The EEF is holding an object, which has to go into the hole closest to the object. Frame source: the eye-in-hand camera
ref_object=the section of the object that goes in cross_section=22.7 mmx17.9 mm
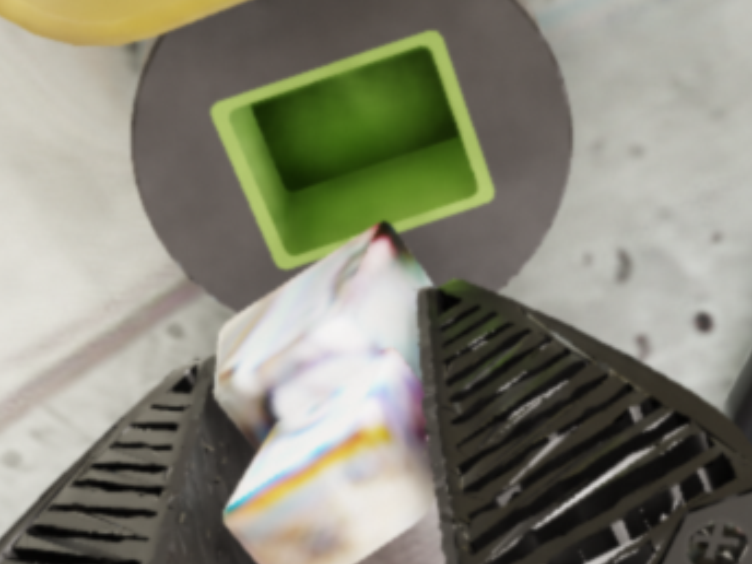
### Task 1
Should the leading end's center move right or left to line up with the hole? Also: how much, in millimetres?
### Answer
right, 3.1 mm
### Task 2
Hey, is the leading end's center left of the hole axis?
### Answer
yes
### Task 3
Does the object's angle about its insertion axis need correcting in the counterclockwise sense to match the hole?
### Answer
No.
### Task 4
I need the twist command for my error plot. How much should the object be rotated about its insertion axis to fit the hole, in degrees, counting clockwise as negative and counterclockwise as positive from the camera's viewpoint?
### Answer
-14°
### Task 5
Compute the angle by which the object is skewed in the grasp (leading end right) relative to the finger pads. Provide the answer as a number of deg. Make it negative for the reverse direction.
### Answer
-8
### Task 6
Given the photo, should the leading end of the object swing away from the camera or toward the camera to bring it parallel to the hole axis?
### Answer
toward
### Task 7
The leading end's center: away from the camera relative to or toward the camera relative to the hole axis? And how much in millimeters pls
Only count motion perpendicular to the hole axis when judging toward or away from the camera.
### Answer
away, 12.2 mm
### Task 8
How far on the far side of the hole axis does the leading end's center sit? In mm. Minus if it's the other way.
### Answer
12.2
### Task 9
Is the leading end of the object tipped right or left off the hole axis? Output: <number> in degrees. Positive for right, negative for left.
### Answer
-1
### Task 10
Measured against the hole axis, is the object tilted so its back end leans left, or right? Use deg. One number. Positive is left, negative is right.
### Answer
-1
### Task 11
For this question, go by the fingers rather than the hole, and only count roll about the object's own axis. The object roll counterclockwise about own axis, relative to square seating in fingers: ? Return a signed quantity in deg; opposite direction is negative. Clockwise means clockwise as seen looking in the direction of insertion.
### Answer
14
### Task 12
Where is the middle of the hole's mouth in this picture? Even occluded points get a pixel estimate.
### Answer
(356, 153)
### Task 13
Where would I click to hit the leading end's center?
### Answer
(347, 332)
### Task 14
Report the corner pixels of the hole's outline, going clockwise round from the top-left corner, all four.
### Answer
(225, 111), (428, 42), (481, 193), (288, 258)
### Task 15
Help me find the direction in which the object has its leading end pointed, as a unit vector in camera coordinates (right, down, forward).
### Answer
[-0.16, -0.38, 0.91]
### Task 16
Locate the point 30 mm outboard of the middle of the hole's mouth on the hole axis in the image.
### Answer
(369, 263)
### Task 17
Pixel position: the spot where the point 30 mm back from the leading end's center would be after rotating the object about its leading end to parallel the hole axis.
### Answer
(360, 481)
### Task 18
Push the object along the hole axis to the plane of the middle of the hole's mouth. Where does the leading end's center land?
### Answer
(340, 248)
